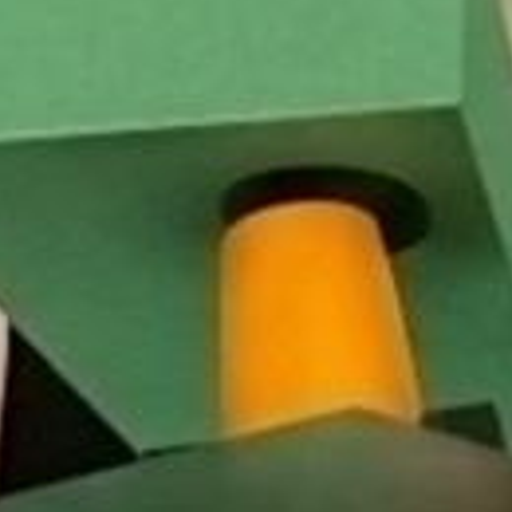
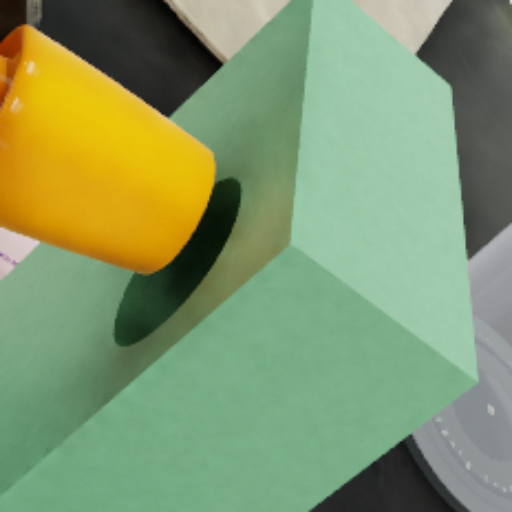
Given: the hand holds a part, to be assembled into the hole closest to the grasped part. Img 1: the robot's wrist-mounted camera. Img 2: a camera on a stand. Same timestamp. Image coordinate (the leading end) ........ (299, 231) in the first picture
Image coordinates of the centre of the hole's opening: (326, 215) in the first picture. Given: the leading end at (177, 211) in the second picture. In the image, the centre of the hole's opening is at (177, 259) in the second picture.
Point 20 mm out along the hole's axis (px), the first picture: (317, 407)
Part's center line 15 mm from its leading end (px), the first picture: (317, 378)
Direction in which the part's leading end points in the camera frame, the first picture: [-0.11, -0.95, 0.30]
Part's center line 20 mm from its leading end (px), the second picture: (7, 124)
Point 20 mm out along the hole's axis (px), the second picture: (22, 151)
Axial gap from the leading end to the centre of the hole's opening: 3 mm
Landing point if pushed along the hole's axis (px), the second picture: (202, 230)
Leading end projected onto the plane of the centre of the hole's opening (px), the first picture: (301, 199)
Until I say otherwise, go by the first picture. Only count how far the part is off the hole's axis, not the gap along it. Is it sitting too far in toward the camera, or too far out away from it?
Too far in toward the camera
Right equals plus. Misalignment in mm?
-3 mm
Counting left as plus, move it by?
-3 mm
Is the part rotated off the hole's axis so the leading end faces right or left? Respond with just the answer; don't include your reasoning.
Left
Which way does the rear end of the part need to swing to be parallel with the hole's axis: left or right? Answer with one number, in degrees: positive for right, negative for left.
-9
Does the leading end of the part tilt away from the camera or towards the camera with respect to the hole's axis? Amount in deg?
Towards, 2°
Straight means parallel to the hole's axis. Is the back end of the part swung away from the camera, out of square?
Yes
